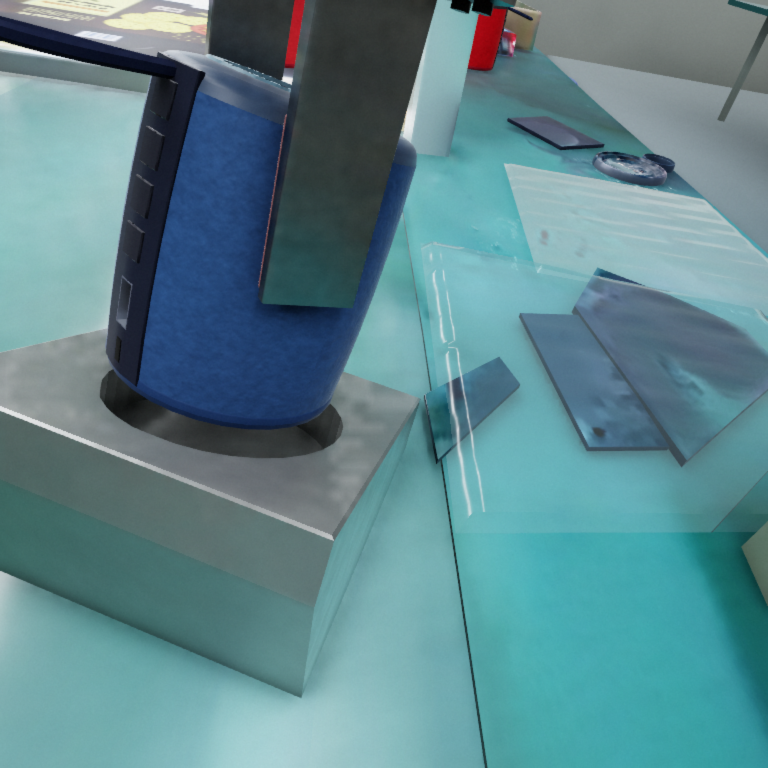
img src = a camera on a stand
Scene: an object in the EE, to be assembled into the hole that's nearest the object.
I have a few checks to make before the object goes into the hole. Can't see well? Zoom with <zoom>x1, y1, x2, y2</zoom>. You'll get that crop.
<zoom>0, 130, 410, 540</zoom>
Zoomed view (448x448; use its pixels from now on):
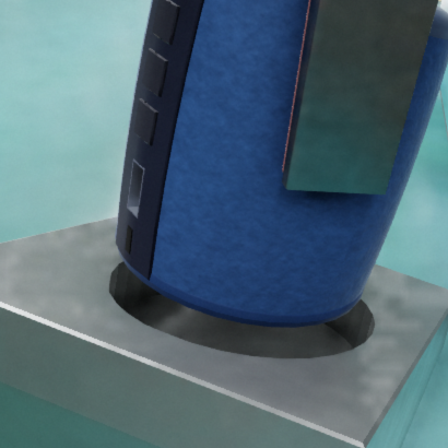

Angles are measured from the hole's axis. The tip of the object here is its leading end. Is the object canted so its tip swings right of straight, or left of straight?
Left

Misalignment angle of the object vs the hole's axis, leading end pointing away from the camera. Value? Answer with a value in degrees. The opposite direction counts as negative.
+8

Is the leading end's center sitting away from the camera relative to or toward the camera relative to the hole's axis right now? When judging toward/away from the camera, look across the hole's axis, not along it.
Away

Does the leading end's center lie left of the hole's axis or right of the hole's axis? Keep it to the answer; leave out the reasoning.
Left

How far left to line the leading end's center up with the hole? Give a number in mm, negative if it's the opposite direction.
-3

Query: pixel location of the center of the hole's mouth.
[249, 295]

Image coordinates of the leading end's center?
[246, 260]

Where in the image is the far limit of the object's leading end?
[257, 214]

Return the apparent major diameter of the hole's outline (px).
269

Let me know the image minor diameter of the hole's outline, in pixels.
101

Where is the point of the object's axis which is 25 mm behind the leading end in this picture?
[265, 186]

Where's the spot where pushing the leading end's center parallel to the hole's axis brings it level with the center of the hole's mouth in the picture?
[241, 280]
